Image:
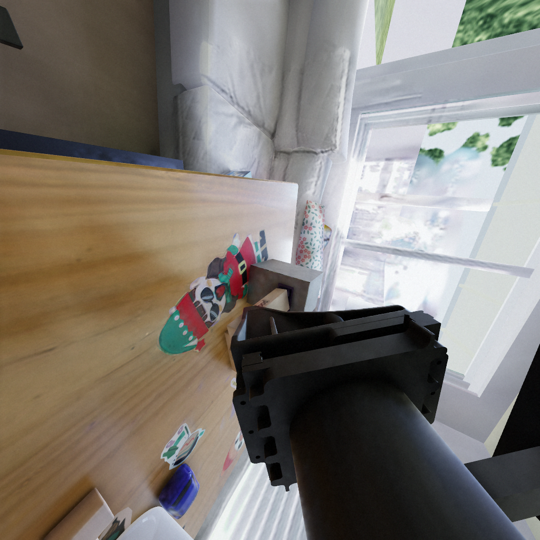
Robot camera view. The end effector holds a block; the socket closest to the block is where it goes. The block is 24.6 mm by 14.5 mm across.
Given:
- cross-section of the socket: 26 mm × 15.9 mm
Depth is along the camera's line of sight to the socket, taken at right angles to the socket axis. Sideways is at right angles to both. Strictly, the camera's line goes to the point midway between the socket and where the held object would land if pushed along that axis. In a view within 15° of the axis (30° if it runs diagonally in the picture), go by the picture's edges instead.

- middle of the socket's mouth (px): [283, 297]
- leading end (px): [283, 298]
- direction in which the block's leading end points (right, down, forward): [0.58, -0.35, 0.73]
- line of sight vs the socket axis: 32°
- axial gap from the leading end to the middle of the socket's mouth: 5 mm
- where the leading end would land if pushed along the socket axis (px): [285, 296]

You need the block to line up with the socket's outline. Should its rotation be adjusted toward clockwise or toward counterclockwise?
It should be adjusted toward clockwise.

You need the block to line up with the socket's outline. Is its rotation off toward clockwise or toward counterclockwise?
It's off toward counterclockwise.

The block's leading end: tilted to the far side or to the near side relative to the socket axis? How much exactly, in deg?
near side, 12°

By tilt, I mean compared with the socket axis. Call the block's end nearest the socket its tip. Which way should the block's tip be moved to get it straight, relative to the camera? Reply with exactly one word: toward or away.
away

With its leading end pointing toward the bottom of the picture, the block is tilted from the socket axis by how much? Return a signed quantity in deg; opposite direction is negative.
-4

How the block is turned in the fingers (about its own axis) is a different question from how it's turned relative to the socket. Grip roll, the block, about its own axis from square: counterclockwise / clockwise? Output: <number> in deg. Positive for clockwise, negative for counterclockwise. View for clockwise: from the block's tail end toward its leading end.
-1
